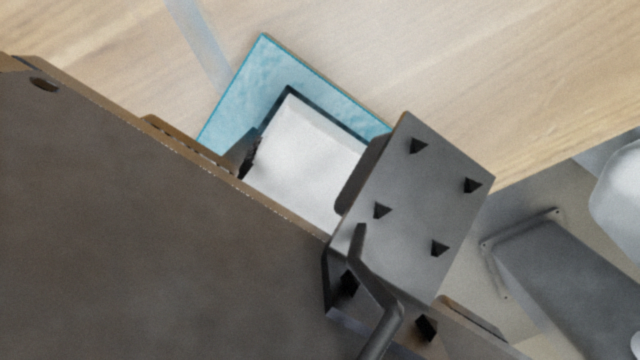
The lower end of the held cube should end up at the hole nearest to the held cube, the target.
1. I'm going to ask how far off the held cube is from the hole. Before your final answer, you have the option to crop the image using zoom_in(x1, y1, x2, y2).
zoom_in(190, 10, 480, 300)
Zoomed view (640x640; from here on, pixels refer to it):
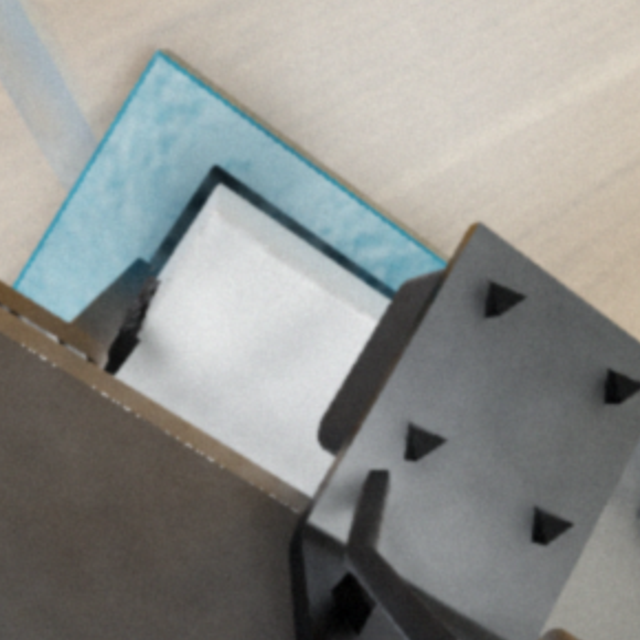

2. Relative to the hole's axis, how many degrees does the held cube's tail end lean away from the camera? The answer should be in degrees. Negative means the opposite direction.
-4

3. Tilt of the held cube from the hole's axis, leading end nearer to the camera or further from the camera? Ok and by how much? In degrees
further, 4°

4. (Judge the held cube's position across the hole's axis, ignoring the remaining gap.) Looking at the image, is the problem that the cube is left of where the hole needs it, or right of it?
It's right of it.

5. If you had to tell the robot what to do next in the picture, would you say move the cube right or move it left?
I'd say move it left.

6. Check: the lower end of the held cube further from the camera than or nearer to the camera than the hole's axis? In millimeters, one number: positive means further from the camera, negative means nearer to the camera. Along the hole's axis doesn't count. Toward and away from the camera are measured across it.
0.2

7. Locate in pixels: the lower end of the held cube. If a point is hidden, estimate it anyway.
(254, 354)

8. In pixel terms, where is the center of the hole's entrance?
(249, 342)

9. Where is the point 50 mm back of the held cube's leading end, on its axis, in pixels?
(260, 420)

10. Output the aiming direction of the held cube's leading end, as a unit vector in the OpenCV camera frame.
[-0.07, -0.30, 0.95]

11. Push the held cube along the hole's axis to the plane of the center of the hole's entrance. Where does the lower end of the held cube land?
(254, 343)
